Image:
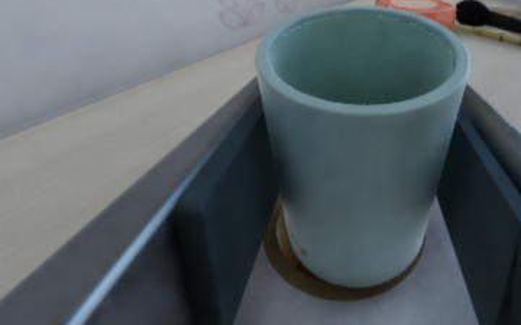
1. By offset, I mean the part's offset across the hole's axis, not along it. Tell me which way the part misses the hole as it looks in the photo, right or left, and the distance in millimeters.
Right, 2.8 millimeters
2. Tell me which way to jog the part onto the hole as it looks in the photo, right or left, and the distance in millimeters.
Left, 2.8 millimeters
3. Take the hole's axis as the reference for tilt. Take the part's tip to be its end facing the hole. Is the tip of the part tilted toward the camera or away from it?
away
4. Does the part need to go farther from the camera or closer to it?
Farther from the camera, by 2.0 mm.
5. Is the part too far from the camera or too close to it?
Too close to the camera, by 2.0 mm.
